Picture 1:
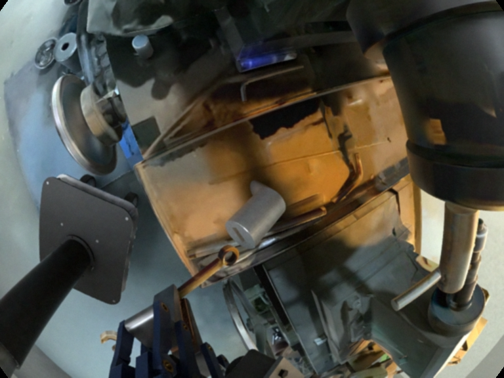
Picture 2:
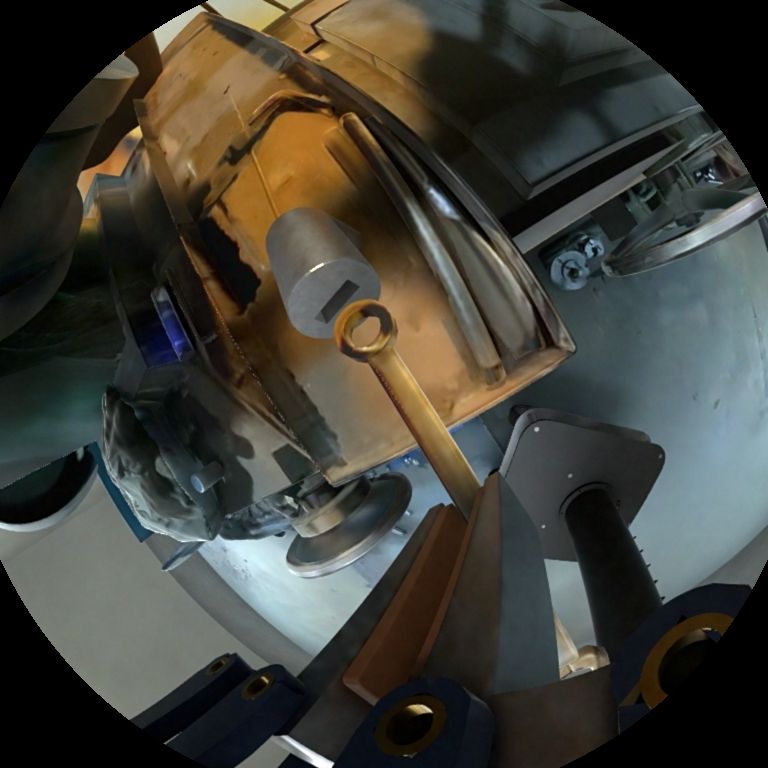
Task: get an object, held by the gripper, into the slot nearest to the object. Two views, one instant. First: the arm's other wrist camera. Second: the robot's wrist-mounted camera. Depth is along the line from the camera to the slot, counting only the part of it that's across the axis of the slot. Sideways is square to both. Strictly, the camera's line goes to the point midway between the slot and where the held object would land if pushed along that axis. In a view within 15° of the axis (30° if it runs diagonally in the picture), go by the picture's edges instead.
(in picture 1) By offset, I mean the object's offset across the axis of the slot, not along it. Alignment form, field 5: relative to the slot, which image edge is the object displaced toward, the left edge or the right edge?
Right edge
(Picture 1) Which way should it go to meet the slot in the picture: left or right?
Left
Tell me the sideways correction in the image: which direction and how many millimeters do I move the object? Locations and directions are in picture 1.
Left, 6.5 mm
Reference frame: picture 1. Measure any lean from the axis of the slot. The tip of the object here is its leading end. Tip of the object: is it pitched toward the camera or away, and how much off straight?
Toward, 8°
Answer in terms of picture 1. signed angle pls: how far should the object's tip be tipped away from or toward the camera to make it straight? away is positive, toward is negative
+8°
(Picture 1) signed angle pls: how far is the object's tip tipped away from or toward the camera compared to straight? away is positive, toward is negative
-8°
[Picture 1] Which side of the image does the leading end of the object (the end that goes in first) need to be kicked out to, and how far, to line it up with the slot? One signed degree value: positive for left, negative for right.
8°
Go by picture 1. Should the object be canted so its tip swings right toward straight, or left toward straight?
Left
